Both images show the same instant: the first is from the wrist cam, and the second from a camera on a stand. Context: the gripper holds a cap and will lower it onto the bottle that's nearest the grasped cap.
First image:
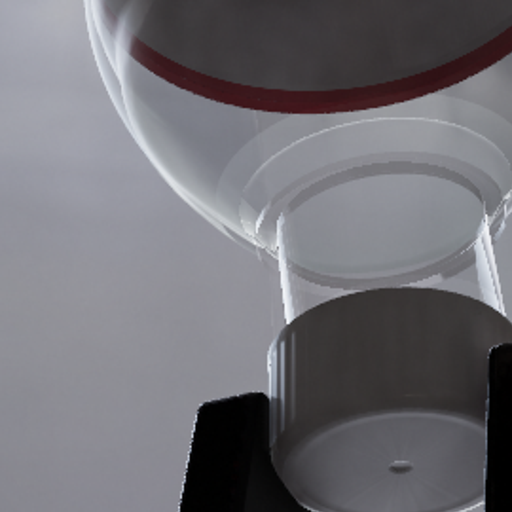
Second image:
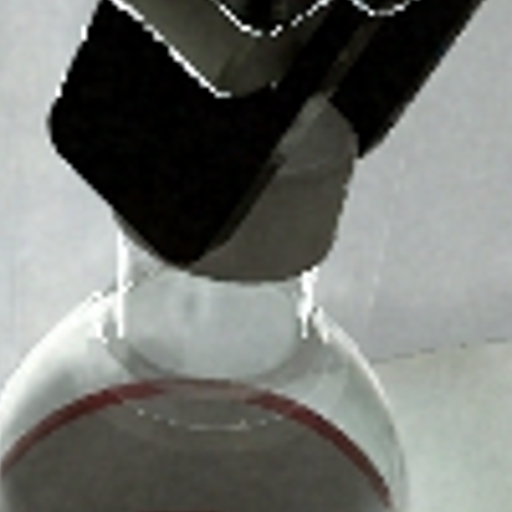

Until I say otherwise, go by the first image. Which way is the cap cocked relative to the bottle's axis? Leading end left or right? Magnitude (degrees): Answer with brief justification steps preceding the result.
Leading end at (395, 360)
10 mm back along its center line: (399, 442)
If it were straight, that would be at (407, 444)
The difference has a component of 7.9 px left
At about 9.64 px/mm, that's 7.9 / 9.64 = 0.8 mm
Its rear end leans asin(0.8 / 10) = 5° that way, so its leading end points right
Answer: right, 5°

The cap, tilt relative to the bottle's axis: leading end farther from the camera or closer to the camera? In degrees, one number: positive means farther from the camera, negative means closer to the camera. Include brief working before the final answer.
If it were straight, the cap would be seen about 61° from end-on
It's seen about 58° from end-on
Its rear end leans 61 - 58 = 3° closer to the camera, so its leading end points farther from the camera
Answer: 3
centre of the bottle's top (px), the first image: (382, 235)
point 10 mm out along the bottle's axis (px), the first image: (394, 311)
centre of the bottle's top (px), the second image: (213, 313)
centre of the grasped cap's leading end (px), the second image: (223, 210)
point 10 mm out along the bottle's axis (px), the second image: (219, 251)
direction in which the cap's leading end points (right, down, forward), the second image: [-0.26, 0.72, 0.64]
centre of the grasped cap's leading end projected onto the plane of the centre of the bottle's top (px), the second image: (213, 309)
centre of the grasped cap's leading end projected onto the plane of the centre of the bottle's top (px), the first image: (378, 239)
